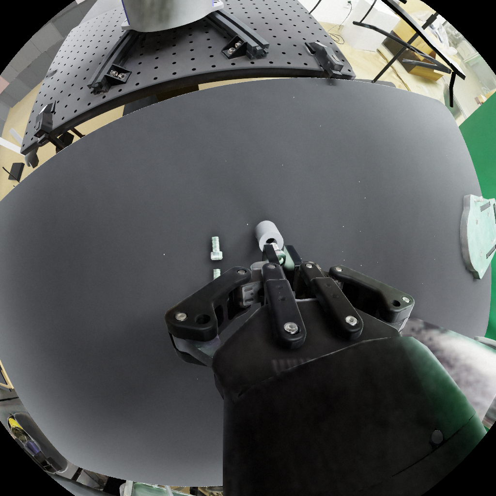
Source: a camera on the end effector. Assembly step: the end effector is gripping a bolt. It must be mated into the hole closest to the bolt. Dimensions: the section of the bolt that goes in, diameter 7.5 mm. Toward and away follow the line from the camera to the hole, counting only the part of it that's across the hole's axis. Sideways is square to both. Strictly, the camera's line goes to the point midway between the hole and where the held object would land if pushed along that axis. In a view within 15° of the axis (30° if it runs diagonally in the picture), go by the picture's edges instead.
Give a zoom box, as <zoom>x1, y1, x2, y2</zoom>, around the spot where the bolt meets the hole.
<zoom>230, 200, 330, 300</zoom>
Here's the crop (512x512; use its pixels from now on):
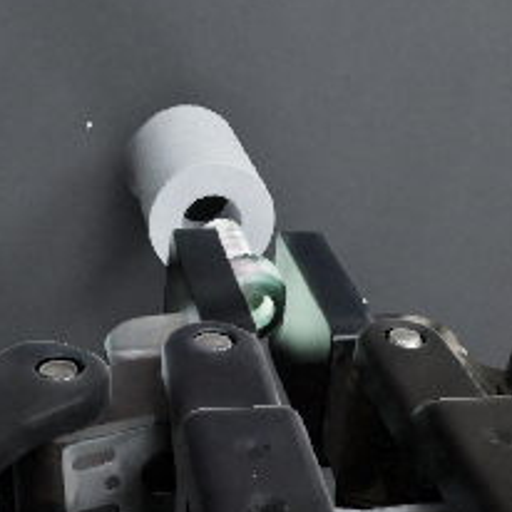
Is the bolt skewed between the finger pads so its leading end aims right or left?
Left
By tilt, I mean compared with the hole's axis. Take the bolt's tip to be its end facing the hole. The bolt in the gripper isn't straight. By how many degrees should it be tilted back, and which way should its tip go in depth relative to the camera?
6°, tip away from the camera
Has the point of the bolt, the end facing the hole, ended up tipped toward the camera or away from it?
Toward the camera
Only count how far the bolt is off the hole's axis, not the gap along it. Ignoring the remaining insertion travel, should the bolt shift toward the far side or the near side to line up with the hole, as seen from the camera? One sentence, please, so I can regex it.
It should shift toward the near side.
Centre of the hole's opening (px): [212, 223]
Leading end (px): [220, 238]
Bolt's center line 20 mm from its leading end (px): [247, 298]
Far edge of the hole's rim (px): [222, 249]
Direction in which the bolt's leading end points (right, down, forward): [-0.11, -0.47, 0.88]
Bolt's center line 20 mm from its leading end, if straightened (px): [240, 288]
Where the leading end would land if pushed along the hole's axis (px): [218, 235]
